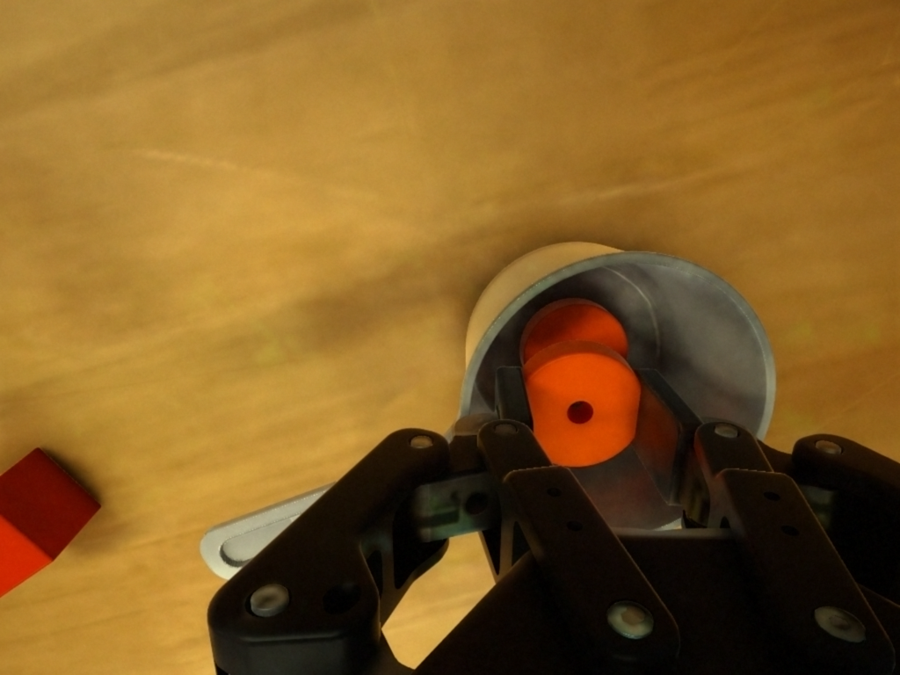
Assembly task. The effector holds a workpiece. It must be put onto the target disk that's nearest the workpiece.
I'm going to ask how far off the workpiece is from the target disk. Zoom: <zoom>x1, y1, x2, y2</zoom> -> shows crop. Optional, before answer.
<zoom>390, 220, 670, 500</zoom>
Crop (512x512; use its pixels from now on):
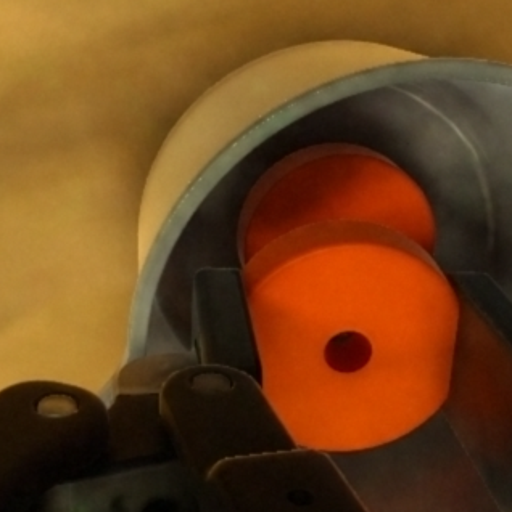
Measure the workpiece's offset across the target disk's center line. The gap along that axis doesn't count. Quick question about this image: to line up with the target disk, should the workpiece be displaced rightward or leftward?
It should be displaced rightward.
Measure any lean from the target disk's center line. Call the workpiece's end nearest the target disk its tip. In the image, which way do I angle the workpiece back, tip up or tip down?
Tip down
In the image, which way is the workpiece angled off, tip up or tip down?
Tip up
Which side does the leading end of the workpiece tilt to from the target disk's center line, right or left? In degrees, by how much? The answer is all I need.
right, 4 degrees
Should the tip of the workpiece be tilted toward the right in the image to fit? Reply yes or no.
no
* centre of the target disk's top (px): x=341, y=248
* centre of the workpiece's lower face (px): x=335, y=322
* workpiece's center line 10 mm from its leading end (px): x=347, y=352
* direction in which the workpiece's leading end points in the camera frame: [0.02, -0.37, 0.93]
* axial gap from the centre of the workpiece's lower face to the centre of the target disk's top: 30.4 mm
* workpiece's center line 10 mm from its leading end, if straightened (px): x=352, y=348
